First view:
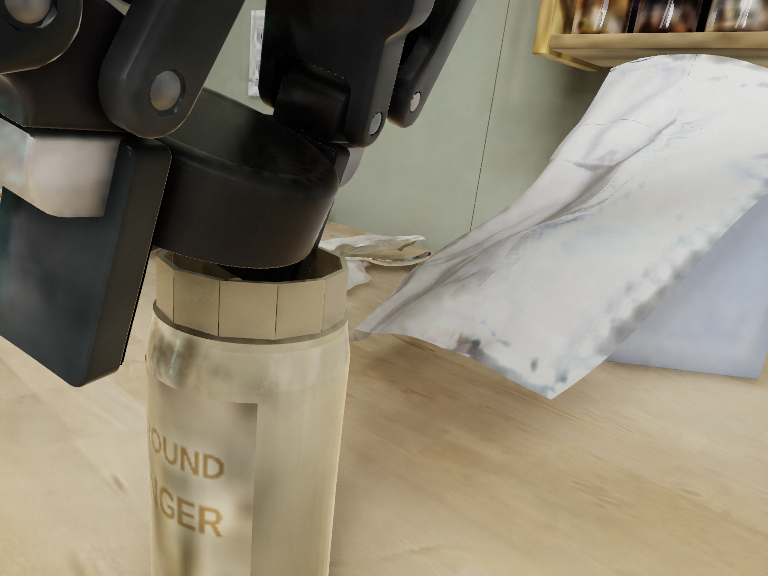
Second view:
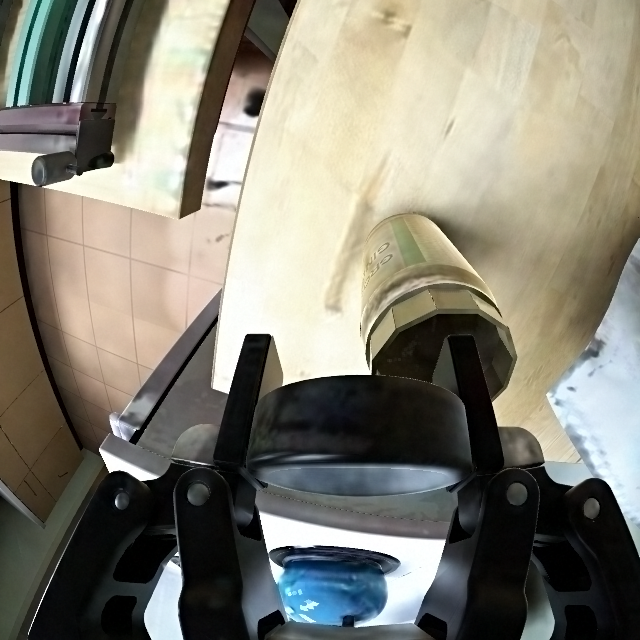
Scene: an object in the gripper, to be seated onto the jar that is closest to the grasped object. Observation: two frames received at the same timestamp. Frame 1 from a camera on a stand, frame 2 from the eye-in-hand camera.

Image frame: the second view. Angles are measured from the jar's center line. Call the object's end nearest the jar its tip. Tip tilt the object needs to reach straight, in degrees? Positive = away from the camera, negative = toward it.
+20°
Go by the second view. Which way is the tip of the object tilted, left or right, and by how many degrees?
Right, 4 degrees
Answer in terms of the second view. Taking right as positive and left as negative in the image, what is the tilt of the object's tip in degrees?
4°
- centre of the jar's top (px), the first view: (257, 256)
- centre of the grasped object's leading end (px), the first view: (189, 197)
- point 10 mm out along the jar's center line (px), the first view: (259, 213)
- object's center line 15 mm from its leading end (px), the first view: (214, 122)
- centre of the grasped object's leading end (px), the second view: (359, 421)
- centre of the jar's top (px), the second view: (445, 376)
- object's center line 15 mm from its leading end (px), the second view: (358, 483)
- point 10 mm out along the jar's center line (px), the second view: (453, 401)
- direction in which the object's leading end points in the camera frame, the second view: [0.07, -0.77, 0.63]
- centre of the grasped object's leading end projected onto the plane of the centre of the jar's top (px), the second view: (360, 378)
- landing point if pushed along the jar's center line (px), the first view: (188, 278)
